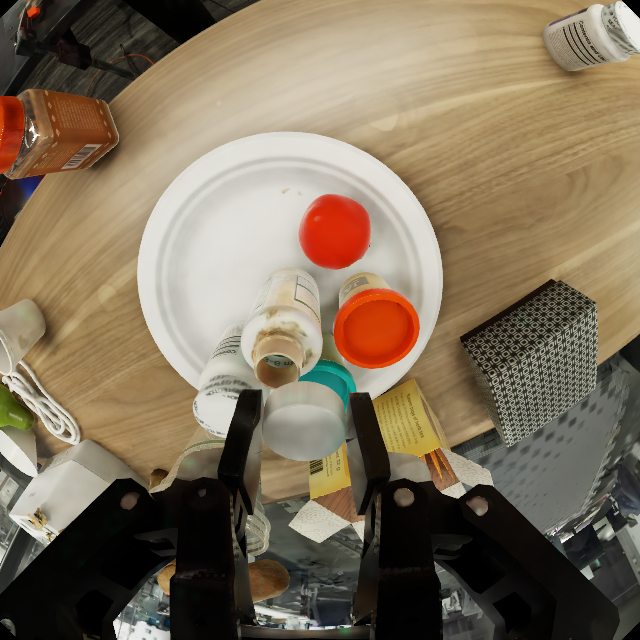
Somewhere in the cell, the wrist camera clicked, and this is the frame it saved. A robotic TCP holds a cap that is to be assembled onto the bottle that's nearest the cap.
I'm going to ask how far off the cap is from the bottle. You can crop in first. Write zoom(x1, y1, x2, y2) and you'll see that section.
zoom(190, 300, 370, 480)
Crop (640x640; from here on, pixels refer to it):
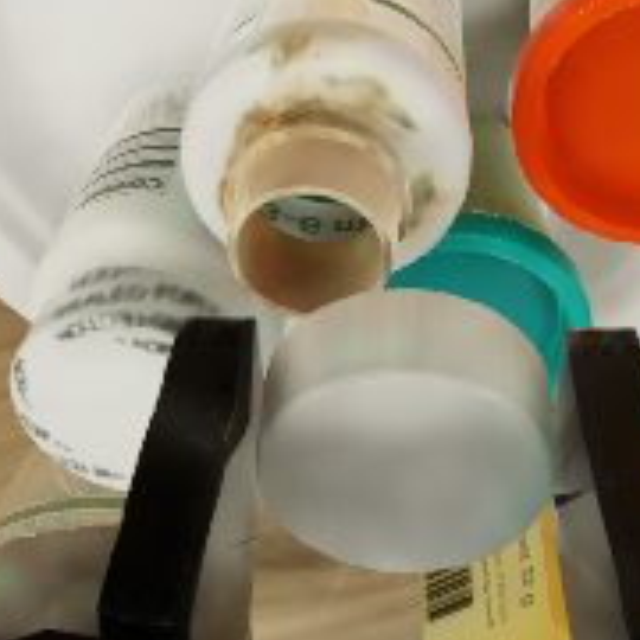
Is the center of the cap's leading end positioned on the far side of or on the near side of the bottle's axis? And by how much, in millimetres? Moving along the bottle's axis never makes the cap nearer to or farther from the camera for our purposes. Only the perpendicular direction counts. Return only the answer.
near side, 11 mm
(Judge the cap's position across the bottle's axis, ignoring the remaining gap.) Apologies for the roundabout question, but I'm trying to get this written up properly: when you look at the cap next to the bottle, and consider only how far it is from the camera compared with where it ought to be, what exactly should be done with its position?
Move it farther from the camera
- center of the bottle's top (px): (309, 256)
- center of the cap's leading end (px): (407, 398)
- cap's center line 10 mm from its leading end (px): (404, 474)
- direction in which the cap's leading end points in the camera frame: [-0.02, -0.43, 0.90]
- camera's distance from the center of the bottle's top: 13.8 cm
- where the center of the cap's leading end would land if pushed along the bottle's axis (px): (415, 195)
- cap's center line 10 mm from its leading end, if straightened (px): (404, 476)
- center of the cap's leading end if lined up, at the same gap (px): (275, 461)
